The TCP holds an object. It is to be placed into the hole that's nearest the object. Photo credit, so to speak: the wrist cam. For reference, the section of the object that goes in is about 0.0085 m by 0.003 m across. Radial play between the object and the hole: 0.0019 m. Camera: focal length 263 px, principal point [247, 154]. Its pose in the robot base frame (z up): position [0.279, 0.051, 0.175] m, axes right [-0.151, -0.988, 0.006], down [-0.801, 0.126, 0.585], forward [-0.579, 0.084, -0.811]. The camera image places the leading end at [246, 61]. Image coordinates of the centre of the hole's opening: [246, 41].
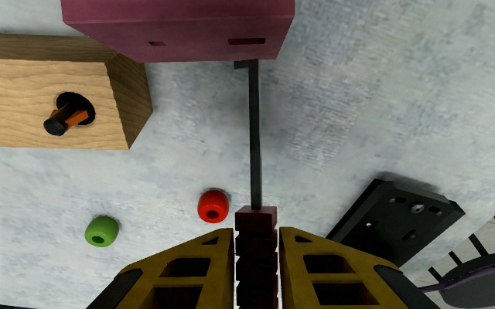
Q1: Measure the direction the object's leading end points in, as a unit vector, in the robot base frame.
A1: [0.81, -0.11, -0.58]

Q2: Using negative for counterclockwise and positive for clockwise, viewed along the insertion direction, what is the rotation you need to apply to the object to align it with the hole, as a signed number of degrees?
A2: +14°

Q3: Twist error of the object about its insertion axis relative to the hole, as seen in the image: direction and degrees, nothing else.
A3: counterclockwise 14°

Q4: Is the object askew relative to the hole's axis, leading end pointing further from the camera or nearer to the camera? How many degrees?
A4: further, 7°

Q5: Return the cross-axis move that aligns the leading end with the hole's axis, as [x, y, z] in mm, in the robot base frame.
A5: [0.0, -0.1, 0.1]

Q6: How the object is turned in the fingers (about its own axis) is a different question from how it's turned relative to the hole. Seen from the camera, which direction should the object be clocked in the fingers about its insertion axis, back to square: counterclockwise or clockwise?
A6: clockwise

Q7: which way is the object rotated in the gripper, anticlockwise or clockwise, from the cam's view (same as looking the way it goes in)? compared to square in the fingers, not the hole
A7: anticlockwise

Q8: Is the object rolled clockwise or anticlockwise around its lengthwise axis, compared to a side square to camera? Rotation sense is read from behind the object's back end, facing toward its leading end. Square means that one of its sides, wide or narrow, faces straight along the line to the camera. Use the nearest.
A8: anticlockwise

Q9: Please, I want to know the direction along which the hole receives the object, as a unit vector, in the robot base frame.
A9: [0.87, -0.11, -0.48]

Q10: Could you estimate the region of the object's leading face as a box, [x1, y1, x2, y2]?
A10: [233, 58, 260, 63]

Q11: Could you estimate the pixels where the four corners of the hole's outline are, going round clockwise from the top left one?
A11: [227, 38], [265, 37], [264, 43], [229, 44]

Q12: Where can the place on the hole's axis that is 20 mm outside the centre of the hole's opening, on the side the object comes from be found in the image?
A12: [248, 102]

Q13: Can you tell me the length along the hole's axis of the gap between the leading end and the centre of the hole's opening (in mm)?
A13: 6.3 mm

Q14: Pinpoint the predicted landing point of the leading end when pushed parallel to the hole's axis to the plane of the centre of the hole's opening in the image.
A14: [246, 41]

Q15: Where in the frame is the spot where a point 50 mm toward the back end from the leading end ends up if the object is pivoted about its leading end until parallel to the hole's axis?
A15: [250, 204]

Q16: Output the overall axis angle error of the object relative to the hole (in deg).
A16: 7°
